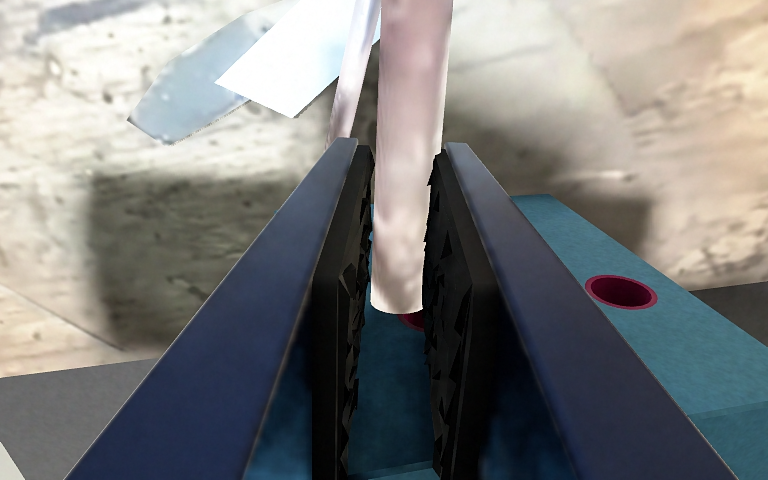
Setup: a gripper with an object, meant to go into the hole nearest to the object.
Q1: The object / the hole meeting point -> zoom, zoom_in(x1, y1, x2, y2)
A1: zoom_in(220, 90, 550, 420)
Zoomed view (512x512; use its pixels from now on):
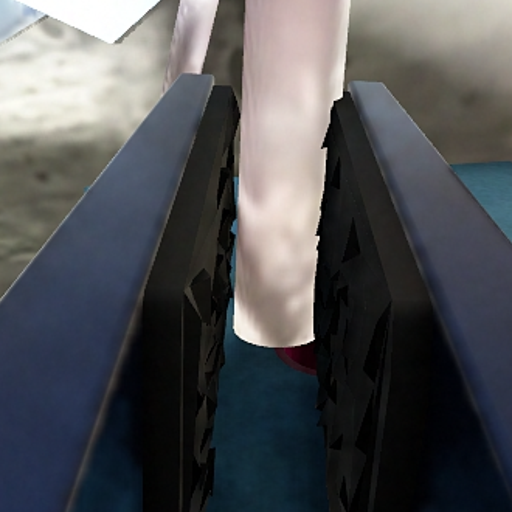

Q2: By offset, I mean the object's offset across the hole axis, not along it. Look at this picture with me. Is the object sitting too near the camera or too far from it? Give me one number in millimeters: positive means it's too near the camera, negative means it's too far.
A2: +1 mm

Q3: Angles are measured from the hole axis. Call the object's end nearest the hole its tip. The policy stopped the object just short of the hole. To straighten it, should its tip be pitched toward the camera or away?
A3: Its tip should be pitched away from the camera.
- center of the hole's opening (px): (332,345)
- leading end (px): (278,327)
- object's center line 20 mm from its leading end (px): (288,159)
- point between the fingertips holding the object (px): (275,198)
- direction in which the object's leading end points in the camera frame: [-0.04, 0.93, 0.37]
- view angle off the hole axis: 57°
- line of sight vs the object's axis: 62°
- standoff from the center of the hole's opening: 0.002 m
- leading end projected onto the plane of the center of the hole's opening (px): (277,344)
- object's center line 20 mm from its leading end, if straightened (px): (287,164)
